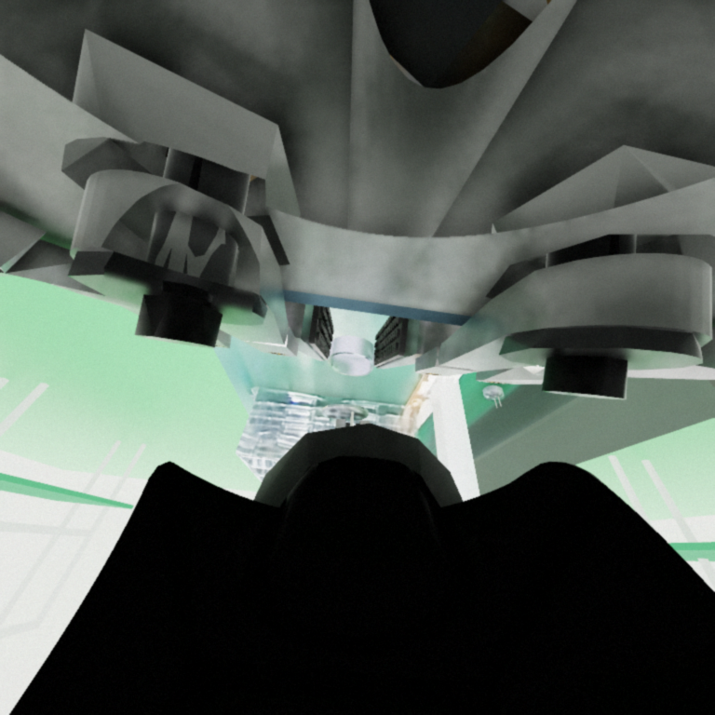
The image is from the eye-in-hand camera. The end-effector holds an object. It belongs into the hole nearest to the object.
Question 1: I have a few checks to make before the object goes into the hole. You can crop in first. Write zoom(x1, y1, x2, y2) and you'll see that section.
zoom(300, 330, 400, 430)
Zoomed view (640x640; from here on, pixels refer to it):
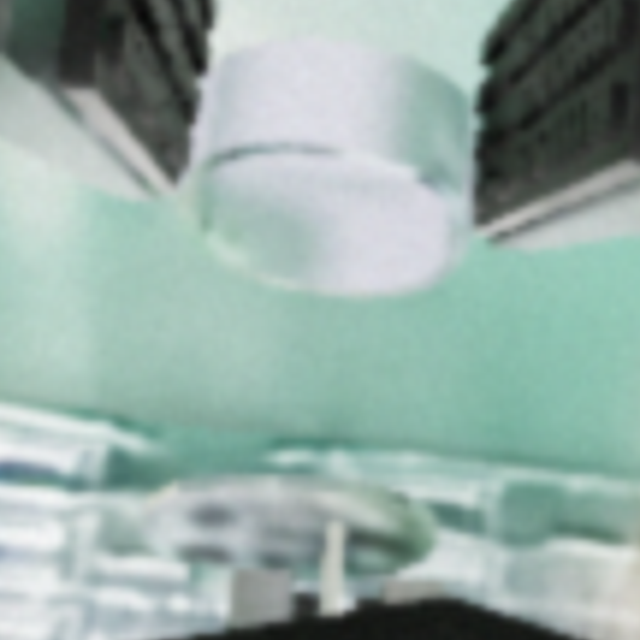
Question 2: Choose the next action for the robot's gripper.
Swing the object's rear end 4° left and 4° closer to the camera, pivoting on its leading end. Move the object 2.0 mm closer to the camera. Then guide it straight in.
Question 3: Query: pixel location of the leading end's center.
(289, 523)
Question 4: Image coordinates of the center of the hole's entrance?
(325, 223)
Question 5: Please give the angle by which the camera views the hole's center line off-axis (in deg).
54
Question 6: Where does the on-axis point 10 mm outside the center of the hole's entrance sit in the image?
(313, 315)
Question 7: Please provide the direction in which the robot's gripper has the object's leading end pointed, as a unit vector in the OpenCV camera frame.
[0.03, -0.83, 0.55]
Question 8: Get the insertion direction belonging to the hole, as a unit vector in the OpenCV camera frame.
[0.08, -0.79, 0.61]
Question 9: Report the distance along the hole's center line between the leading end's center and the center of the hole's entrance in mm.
28.8 mm
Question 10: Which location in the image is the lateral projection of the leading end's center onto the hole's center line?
(289, 512)
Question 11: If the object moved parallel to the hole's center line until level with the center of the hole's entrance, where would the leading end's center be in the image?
(325, 235)
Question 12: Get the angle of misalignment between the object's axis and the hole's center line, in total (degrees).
5
